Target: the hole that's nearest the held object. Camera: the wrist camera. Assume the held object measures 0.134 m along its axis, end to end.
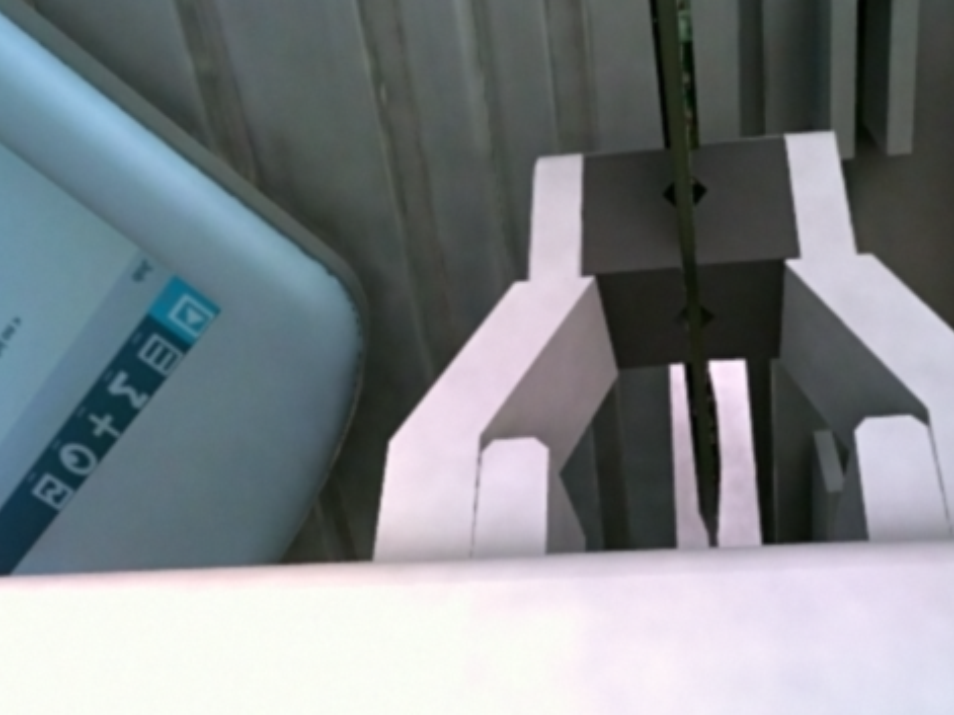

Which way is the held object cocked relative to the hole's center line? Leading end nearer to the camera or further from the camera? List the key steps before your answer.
Leading end at [710, 482]
50 mm back along its center line: [695, 295]
If it were straight, that would be at [700, 326]
The difference has a component of 32.3 px further from the camera
At about 6.86 px/mm, that's 32.3 / 6.86 = 4.7 mm
Its back end leans asin(4.7 / 50) = 5° that way, so its leading end points nearer to the camera
Final answer: nearer
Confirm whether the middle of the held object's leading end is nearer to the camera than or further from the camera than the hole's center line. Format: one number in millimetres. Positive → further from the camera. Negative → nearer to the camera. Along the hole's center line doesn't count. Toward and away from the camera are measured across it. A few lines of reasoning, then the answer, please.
Leading end at [710, 482], hole at [707, 442]
Gap along the axis ≈ 11.1 mm
Pushed straight in, it lands at [711, 506]
Its miss has a component of 63.6 px nearer to the camera
Scale that way ≈ 5.14 px/mm
Offset = 63.6 / 5.14 = 12.4 mm
Final answer: -12.4
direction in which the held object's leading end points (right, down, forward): [0.14, 0.57, 0.81]
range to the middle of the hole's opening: 17.5 cm
